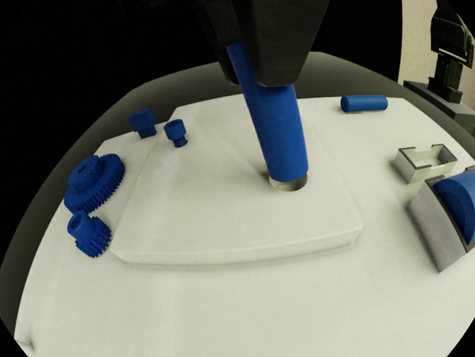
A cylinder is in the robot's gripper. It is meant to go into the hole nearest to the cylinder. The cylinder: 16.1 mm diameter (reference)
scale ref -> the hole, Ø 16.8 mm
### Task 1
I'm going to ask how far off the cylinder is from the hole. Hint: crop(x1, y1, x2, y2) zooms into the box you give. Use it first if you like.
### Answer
crop(200, 60, 370, 230)
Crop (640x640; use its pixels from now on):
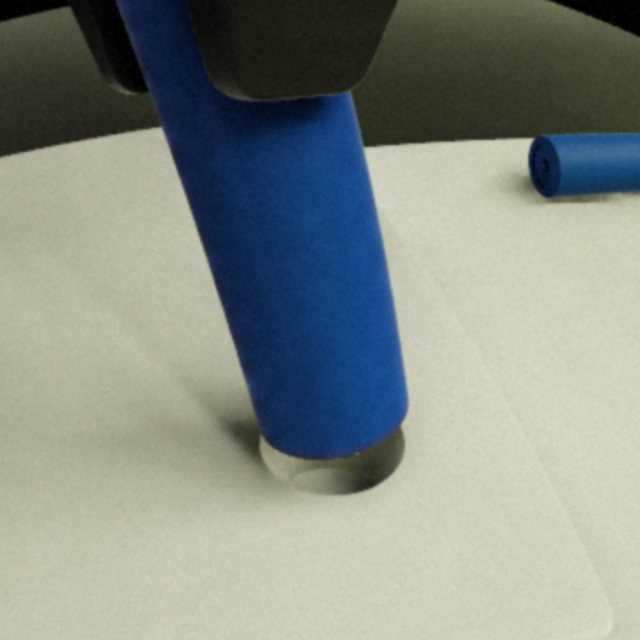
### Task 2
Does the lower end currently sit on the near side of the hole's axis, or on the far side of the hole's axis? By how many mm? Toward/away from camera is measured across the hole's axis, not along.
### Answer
near side, 3.6 mm
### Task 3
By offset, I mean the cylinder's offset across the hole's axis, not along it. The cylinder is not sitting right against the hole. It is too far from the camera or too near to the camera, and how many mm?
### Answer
Too near to the camera, by 3.6 mm.
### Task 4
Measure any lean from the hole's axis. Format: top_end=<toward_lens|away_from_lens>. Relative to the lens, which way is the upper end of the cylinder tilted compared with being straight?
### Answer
top_end=away_from_lens
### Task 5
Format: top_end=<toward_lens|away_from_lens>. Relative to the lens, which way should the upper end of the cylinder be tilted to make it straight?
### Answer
top_end=toward_lens
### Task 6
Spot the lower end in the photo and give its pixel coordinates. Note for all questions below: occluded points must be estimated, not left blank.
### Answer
[334, 412]
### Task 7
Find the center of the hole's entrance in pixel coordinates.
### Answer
[332, 439]
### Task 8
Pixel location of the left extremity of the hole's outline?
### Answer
[260, 437]
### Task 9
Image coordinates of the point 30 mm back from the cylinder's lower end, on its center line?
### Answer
[264, 135]
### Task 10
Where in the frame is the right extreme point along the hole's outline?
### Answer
[404, 441]
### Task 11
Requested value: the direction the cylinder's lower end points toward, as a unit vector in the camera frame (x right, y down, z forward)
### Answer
[0.33, 0.76, 0.56]
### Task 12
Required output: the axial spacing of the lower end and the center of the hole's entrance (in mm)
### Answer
7.5 mm
